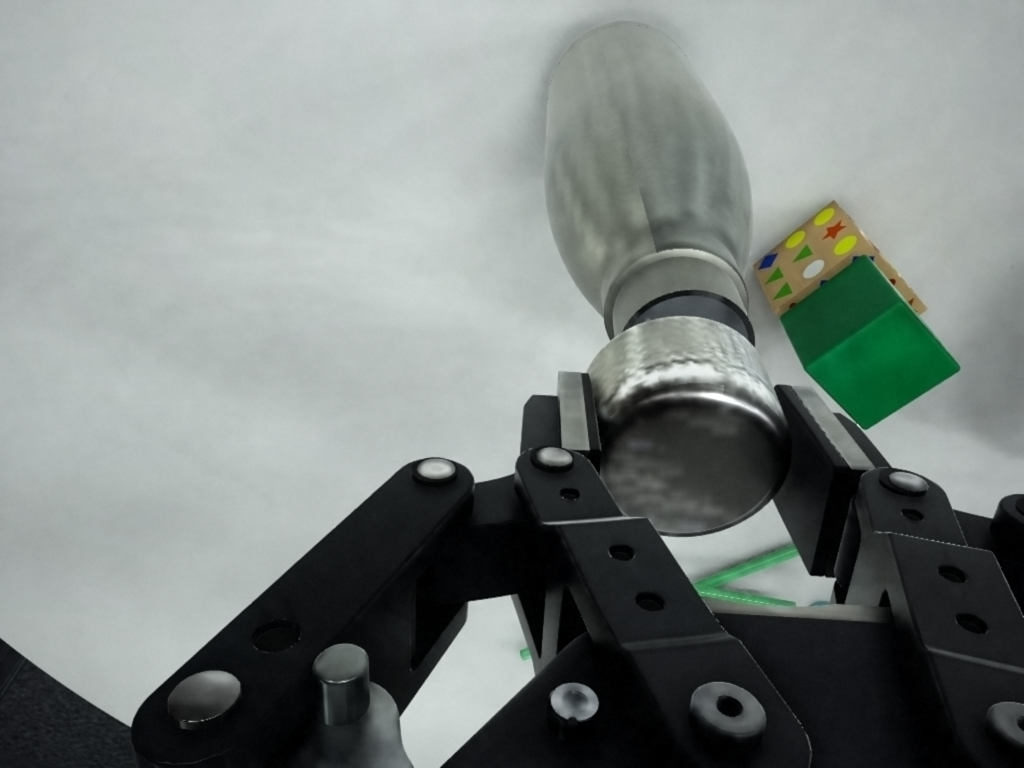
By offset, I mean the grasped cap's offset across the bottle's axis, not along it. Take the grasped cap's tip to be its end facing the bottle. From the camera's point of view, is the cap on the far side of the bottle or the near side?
The near side

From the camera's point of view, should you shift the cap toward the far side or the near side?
The far side

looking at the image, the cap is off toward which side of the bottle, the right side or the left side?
the left side

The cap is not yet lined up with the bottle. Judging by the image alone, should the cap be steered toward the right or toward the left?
Toward the right

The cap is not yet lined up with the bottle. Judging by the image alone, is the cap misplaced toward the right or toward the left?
Toward the left
